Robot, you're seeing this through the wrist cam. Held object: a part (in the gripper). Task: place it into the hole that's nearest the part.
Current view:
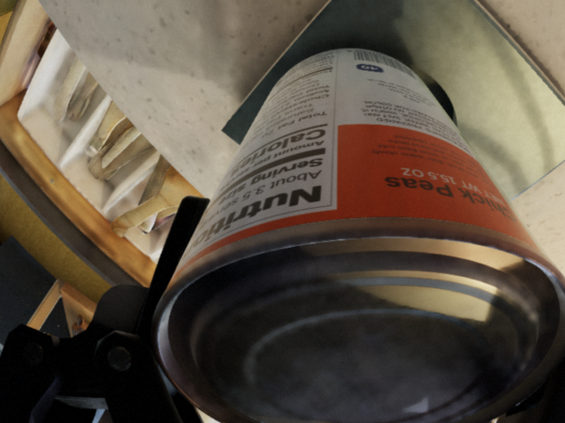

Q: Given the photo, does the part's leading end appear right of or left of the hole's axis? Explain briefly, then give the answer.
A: Leading end at [350, 136], hole at [371, 134]
Gap along the axis ≈ 9.5 mm
Pushed straight in, it lands at [353, 124]
Its miss has a component of 19.9 px left
Scale that way ≈ 2.29 px/mm
Offset = 19.9 / 2.29 = 8.7 mm
=> left

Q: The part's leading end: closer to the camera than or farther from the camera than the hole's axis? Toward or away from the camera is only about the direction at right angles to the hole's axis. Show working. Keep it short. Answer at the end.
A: Leading end at [350, 136], hole at [371, 134]
Gap along the axis ≈ 9.5 mm
Pushed straight in, it lands at [353, 124]
Its miss has a component of 7.2 px closer to the camera
Scale that way ≈ 1.9 px/mm
Offset = 7.2 / 1.9 = 3.8 mm
=> closer

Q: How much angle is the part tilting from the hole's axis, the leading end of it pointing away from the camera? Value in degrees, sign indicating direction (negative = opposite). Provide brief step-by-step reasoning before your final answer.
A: Leading end at [350, 136]
50 mm back along its center line: [354, 203]
If it were straight, that would be at [331, 224]
The difference has a component of 21.8 px closer to the camera
At about 2.23 px/mm, that's 21.8 / 2.23 = 9.8 mm
Its rear end leans asin(9.8 / 50) = 11° that way, so its leading end points farther from the camera
=> 11
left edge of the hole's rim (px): [287, 119]
